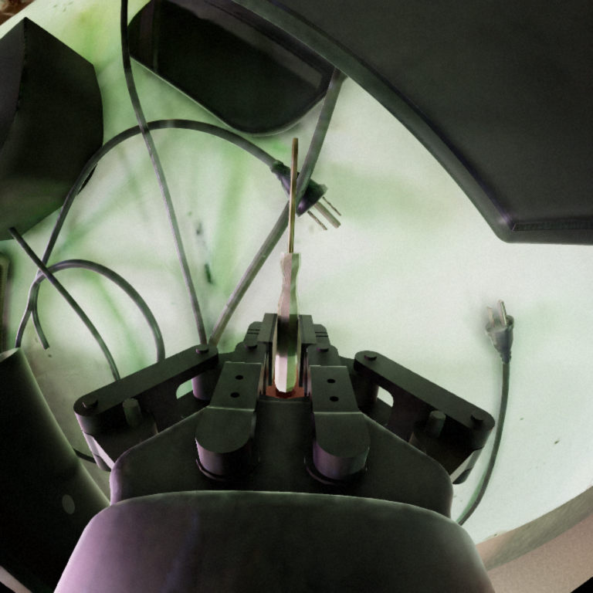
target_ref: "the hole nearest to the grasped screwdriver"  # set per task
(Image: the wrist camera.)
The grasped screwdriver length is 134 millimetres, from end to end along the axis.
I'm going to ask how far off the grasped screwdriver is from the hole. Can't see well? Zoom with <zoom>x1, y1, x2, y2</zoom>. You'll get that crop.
<zoom>230, 300, 350, 420</zoom>
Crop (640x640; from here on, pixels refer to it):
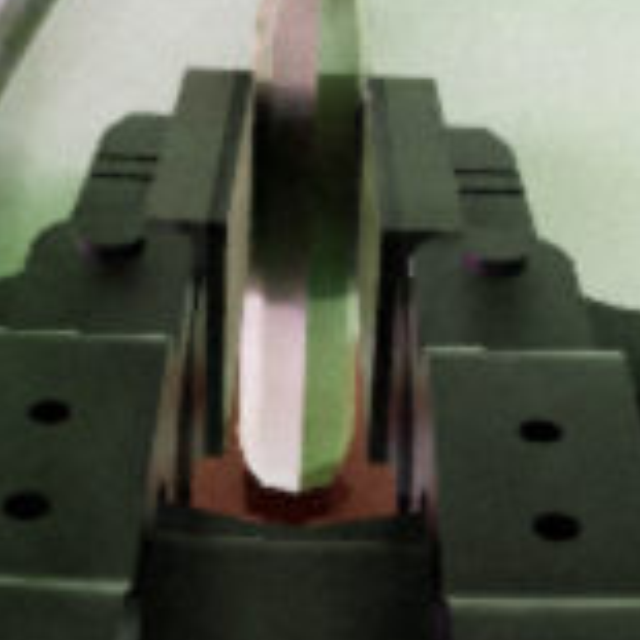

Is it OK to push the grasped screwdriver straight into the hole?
Yes. It's lined up and straight, so guide it straight in.

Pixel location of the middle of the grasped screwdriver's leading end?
(294, 465)

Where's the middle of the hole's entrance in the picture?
(290, 491)

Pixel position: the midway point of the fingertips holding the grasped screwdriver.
(306, 192)

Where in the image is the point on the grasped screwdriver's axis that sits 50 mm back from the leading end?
(309, 11)

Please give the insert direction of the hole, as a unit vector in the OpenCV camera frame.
[-0.03, 0.98, 0.21]

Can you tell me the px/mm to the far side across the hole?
4.6

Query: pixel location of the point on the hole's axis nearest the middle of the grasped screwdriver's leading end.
(290, 466)

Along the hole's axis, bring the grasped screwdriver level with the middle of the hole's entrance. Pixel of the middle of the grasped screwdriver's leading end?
(294, 490)

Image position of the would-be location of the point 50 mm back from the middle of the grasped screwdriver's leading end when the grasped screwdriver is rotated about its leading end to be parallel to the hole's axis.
(305, 7)
